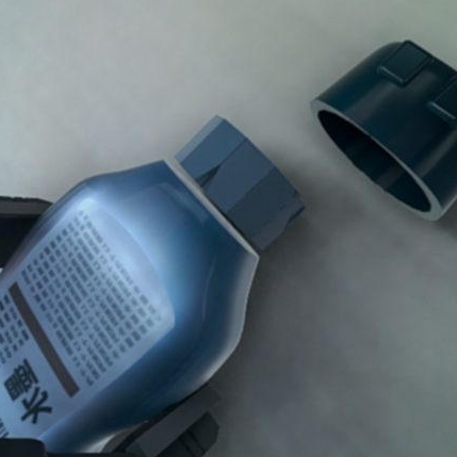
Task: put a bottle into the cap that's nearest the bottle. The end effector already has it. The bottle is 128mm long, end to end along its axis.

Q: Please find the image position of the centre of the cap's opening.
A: (370, 161)
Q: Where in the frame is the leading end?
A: (261, 162)
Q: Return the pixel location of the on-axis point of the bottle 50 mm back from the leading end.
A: (131, 285)
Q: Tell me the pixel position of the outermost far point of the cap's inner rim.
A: (356, 166)
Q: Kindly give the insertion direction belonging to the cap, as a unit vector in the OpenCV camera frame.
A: [0.69, -0.70, -0.21]
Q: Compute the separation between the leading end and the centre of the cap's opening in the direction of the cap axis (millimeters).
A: 18 mm
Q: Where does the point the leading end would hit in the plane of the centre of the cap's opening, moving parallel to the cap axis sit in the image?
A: (310, 112)
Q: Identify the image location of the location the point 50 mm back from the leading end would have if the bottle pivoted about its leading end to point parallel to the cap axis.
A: (138, 286)
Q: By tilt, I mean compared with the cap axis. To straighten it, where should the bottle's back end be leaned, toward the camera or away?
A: It should be leaned away from the camera.
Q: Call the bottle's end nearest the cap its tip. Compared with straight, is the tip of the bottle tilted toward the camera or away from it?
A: The tip is tilted 4° away from the camera.
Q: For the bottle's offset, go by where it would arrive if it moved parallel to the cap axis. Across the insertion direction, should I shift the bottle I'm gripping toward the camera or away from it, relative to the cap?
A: I should shift it toward the camera.
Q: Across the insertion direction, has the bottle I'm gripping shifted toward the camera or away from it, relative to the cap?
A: It has shifted away from the camera.
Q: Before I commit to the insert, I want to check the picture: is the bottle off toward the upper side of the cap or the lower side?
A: It's off toward the upper side in the picture.
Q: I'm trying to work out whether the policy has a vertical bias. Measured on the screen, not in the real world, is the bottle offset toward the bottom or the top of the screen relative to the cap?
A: Top
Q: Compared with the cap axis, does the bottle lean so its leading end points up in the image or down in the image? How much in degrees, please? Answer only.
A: down, 1 degree
